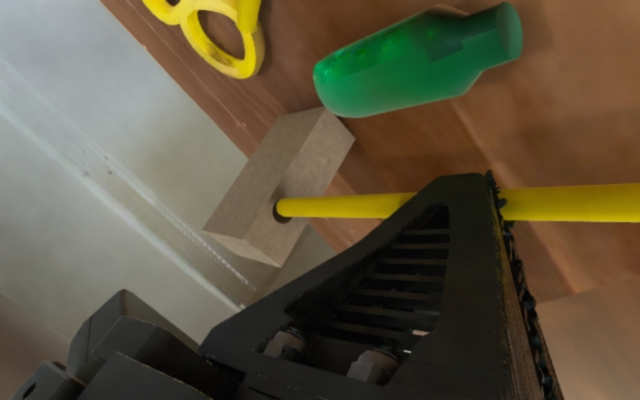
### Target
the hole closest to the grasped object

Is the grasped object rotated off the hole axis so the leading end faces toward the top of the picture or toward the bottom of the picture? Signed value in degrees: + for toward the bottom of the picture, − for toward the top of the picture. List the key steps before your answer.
Leading end at [281, 207]
50 mm back along its center line: [367, 207]
If it were straight, that would be at [362, 214]
The difference has a component of 7.1 px toward the top of the picture
At about 2.94 px/mm, that's 7.1 / 2.94 = 2.4 mm
Its back end leans asin(2.4 / 50) = 3° that way, so its leading end points toward the bottom of the picture
=> 3
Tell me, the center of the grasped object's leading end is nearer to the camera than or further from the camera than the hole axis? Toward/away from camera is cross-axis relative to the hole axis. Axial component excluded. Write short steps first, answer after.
Leading end at [281, 207], hole at [283, 211]
Gap along the axis ≈ 1.4 mm
Pushed straight in, it lands at [279, 207]
Its miss has a component of 4.0 px nearer to the camera
Scale that way ≈ 1.91 px/mm
Offset = 4.0 / 1.91 = 2.1 mm
=> Nearer
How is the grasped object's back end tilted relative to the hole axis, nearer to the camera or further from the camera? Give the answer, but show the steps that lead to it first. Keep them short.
Leading end at [281, 207]
50 mm back along its center line: [367, 207]
If it were straight, that would be at [362, 214]
The difference has a component of 4.7 px further from the camera
At about 2.09 px/mm, that's 4.7 / 2.09 = 2.2 mm
Its back end leans asin(2.2 / 50) = 3° that way, so its leading end points nearer to the camera
=> Further
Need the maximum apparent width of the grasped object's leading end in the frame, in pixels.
16
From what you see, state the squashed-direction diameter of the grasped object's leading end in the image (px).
13
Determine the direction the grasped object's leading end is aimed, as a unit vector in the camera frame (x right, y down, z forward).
[-0.66, 0.01, 0.75]
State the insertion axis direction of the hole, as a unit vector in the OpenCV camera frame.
[-0.62, -0.03, 0.78]
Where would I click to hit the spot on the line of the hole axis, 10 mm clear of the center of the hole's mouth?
[296, 212]
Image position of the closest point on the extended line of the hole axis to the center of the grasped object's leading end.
[285, 211]
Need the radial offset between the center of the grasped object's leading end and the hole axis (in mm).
2.7
